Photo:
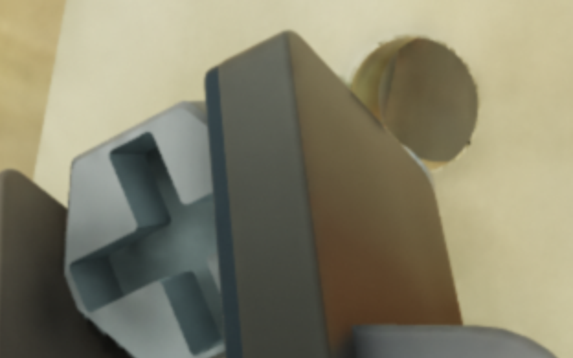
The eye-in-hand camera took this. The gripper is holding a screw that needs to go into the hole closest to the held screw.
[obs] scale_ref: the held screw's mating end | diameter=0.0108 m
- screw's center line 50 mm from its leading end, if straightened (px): [185, 277]
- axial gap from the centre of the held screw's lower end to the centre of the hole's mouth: 8 mm
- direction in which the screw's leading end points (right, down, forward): [0.33, 0.03, 0.94]
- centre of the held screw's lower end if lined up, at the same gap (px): [389, 110]
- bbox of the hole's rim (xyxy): [347, 37, 477, 172]
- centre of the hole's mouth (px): [411, 105]
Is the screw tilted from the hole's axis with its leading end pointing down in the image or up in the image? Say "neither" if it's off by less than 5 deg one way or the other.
neither
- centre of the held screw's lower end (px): [402, 189]
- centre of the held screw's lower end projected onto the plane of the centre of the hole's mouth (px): [424, 180]
